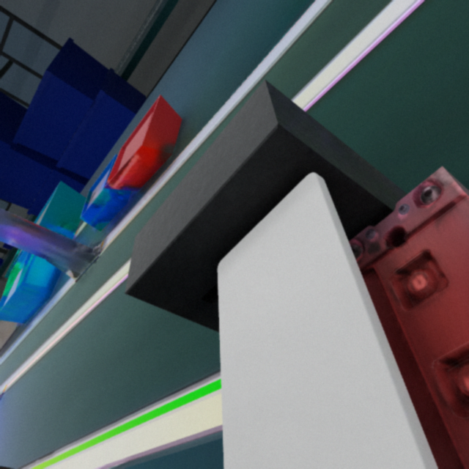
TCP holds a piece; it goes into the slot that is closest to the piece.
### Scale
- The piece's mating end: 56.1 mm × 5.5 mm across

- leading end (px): (265, 223)
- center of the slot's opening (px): (246, 267)
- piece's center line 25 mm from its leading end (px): (274, 271)
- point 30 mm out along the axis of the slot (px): (252, 322)
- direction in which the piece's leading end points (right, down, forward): [-0.05, -0.66, 0.75]
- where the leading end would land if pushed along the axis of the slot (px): (263, 210)

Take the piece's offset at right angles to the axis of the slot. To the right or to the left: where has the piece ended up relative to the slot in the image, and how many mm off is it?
To the right, 10.2 mm

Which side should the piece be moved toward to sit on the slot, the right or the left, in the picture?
left

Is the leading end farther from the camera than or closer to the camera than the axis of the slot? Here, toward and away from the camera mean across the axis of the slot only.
closer

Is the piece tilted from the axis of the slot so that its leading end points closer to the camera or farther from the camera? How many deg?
0°

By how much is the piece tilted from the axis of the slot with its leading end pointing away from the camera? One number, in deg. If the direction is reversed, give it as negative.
0

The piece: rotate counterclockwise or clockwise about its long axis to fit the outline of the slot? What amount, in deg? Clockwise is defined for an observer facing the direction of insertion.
1° clockwise
